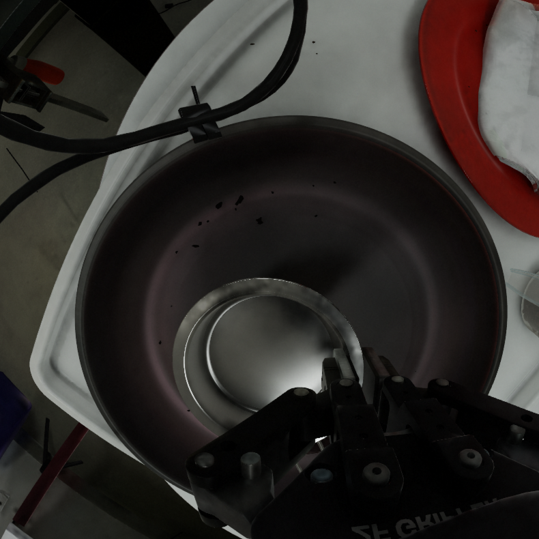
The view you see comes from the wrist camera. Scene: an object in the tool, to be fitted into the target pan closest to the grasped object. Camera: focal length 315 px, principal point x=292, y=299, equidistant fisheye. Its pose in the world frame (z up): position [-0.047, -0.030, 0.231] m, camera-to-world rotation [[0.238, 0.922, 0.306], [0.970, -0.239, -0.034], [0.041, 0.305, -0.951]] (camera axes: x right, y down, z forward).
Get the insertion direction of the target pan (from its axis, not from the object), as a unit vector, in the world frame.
[0.00, 0.00, -1.00]
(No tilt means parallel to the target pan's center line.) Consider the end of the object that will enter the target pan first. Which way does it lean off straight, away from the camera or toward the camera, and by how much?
Away from the camera, 5°
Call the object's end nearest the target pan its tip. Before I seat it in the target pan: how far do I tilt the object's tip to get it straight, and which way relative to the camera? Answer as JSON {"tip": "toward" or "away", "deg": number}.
{"tip": "toward", "deg": 5}
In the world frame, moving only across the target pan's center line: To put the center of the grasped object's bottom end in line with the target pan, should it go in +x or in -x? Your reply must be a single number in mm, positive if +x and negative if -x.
+24
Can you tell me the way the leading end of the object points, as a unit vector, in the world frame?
[0.10, 0.07, -0.99]
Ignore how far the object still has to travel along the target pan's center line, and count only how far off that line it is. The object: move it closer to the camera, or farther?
Farther
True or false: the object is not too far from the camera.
True
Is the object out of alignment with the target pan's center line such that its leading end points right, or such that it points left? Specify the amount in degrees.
5° right
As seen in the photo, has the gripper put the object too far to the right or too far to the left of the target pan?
It has put it too far to the left.
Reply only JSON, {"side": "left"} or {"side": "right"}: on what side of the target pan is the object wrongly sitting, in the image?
{"side": "left"}
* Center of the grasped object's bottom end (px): x=270, y=357
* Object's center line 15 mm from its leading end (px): x=267, y=368
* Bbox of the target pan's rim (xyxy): [81, 125, 501, 512]
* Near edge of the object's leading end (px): x=267, y=288
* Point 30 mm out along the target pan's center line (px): x=301, y=408
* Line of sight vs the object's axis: 25°
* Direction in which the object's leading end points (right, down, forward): [0.05, -0.23, 0.97]
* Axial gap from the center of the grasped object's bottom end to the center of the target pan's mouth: 6 mm
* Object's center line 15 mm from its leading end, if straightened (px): x=269, y=370
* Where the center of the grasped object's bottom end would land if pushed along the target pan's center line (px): x=270, y=352
